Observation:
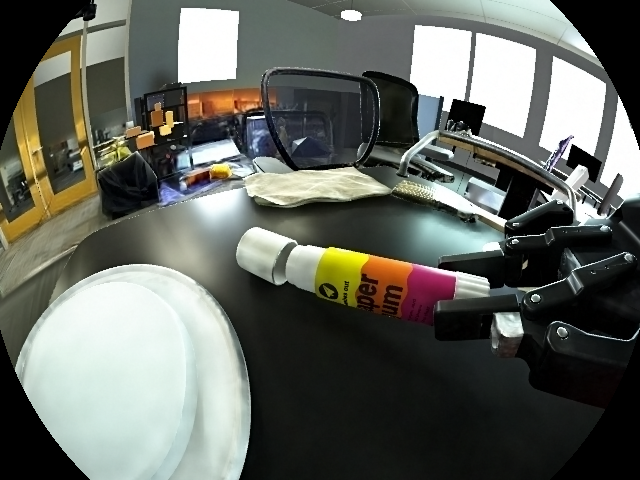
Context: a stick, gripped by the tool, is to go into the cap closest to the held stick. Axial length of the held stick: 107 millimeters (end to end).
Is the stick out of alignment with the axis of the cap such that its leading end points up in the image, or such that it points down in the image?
Down

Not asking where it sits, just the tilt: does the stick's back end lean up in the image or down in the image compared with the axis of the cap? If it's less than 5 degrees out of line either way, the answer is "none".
Up
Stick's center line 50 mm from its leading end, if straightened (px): (374, 295)

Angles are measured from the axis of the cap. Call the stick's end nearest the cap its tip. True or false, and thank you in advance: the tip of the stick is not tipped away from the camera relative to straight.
False
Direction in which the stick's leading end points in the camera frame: [-0.89, -0.18, 0.41]

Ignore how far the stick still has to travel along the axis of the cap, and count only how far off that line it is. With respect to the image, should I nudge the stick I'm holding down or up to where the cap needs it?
down

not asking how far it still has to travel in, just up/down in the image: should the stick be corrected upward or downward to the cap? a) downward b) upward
a
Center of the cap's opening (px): (286, 263)
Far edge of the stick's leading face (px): (304, 267)
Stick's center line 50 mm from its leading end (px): (376, 284)
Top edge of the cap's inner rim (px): (295, 242)
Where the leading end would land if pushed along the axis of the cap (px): (286, 260)
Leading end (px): (295, 264)
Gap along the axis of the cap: 7 mm
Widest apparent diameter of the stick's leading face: 39 px
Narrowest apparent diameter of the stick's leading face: 19 px
